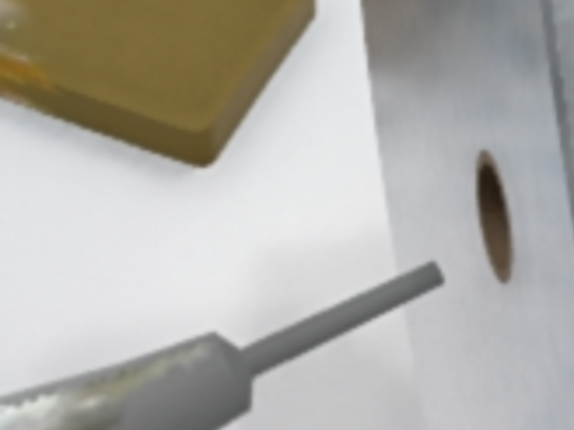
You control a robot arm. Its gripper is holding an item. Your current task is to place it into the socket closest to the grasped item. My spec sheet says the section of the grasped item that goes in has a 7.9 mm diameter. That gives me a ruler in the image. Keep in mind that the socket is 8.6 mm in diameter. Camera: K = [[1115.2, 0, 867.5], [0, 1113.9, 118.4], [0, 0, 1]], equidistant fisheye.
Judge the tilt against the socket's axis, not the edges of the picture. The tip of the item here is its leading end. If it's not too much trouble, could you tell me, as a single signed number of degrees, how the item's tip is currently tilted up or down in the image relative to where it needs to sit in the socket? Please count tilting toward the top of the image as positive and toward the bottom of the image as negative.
+15.0°
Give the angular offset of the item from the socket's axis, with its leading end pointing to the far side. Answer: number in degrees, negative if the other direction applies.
2.0
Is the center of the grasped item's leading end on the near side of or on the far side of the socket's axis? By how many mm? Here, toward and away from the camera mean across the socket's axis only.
0.7 mm to the far side
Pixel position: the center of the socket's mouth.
(493, 217)
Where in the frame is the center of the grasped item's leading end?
(438, 272)
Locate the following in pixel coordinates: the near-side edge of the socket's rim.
(506, 213)
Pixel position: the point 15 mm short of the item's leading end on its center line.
(265, 354)
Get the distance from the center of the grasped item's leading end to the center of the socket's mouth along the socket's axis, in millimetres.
4.9
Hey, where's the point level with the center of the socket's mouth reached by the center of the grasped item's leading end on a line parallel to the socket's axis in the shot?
(498, 262)
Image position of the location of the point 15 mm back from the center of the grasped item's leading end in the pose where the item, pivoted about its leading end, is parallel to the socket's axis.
(249, 303)
